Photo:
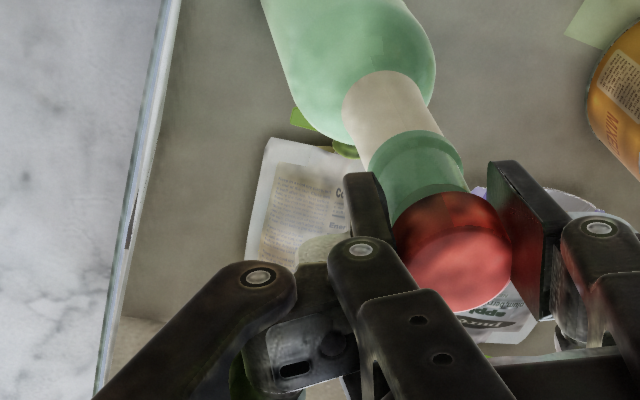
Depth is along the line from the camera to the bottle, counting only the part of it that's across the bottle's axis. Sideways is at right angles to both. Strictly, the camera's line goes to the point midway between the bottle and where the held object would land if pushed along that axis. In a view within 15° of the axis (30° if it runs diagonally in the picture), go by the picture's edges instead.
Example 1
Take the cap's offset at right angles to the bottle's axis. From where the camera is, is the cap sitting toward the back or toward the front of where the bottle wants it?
back

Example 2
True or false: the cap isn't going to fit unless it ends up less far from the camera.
True

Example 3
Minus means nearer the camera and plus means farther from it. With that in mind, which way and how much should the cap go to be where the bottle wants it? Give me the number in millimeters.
-2 mm

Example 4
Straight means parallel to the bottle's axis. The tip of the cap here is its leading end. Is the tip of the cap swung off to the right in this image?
Yes.

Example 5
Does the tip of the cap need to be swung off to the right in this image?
No.

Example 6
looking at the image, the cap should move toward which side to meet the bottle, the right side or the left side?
the left side

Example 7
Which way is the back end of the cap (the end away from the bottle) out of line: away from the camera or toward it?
Away from the camera

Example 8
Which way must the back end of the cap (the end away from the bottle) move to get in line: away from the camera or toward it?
Toward it
